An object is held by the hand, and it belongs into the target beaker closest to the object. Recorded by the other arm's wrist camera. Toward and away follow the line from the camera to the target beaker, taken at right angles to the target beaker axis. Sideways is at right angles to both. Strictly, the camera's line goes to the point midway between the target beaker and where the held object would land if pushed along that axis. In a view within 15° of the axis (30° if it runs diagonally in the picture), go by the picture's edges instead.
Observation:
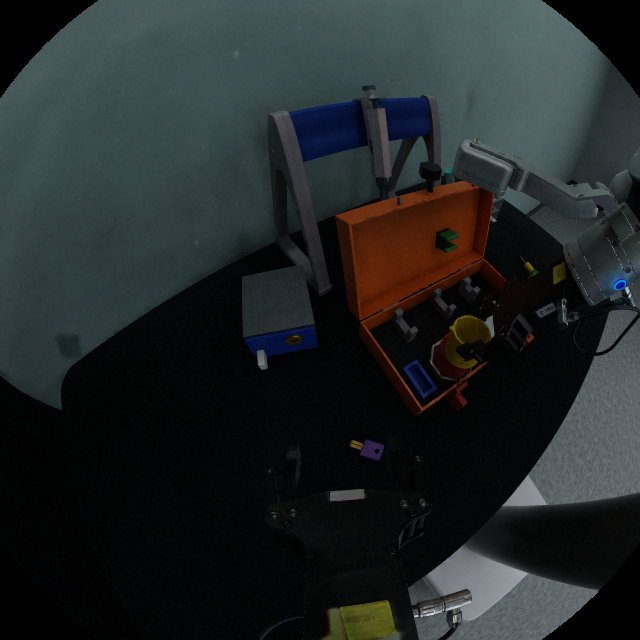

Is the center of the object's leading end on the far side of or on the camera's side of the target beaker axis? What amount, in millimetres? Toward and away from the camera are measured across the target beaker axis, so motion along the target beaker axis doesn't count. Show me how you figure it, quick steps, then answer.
Lower end at (461, 352), target beaker at (460, 349)
Gap along the axis ≈ 14.7 mm
Pushed straight in, it lands at (457, 357)
Its miss has a component of 7.4 px towards the camera
Scale that way ≈ 0.62 px/mm
Offset = 7.4 / 0.62 = 11.9 mm
Answer: Camera's side, 11.9 mm

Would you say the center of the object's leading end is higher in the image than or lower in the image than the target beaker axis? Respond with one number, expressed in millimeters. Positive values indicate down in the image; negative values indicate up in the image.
4.2

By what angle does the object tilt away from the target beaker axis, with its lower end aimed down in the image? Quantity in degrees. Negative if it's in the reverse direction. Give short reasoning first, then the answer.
Lower end at (461, 352)
30 mm back along its center line: (469, 338)
If it were straight, that would be at (471, 340)
The difference has a component of 3.5 px up in the image
At about 0.83 px/mm, that's 3.5 / 0.83 = 4.2 mm
Its back end leans asin(4.2 / 30) = 8° that way, so its lower end points down in the image
Answer: 8
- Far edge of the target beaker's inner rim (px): (469, 337)
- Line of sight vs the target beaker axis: 36°
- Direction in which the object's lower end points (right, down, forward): [0.12, 0.64, 0.76]
